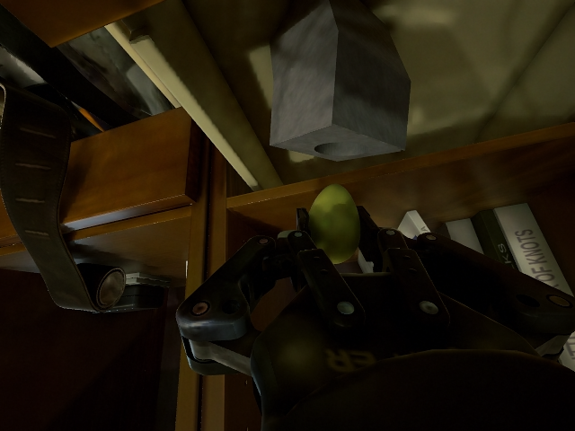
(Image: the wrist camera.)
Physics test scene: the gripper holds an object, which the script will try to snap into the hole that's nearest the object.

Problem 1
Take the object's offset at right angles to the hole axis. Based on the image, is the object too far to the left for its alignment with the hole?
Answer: Yes
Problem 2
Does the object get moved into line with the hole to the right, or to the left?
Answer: right
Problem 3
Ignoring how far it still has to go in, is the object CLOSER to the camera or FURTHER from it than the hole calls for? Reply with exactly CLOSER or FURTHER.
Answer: CLOSER
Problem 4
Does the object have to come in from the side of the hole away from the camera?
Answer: No
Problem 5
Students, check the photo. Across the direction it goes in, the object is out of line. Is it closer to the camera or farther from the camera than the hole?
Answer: Closer
